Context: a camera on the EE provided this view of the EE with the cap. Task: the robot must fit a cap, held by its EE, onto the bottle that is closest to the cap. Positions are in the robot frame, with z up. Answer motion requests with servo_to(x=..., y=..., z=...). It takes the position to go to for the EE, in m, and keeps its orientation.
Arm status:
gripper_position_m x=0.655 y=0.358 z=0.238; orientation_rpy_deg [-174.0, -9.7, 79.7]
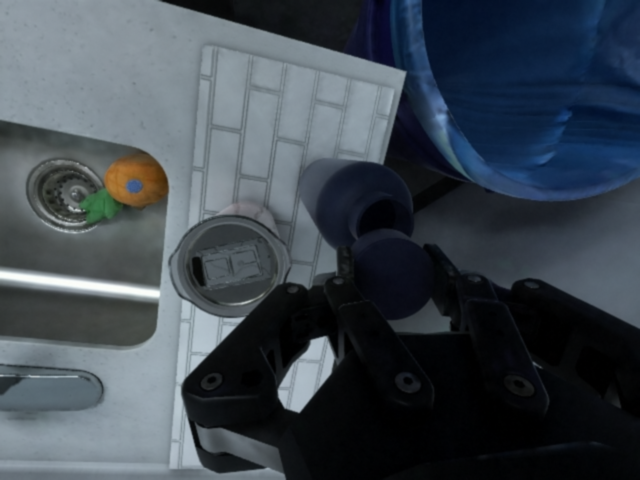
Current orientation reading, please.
[-174.0, -9.7, 79.7]
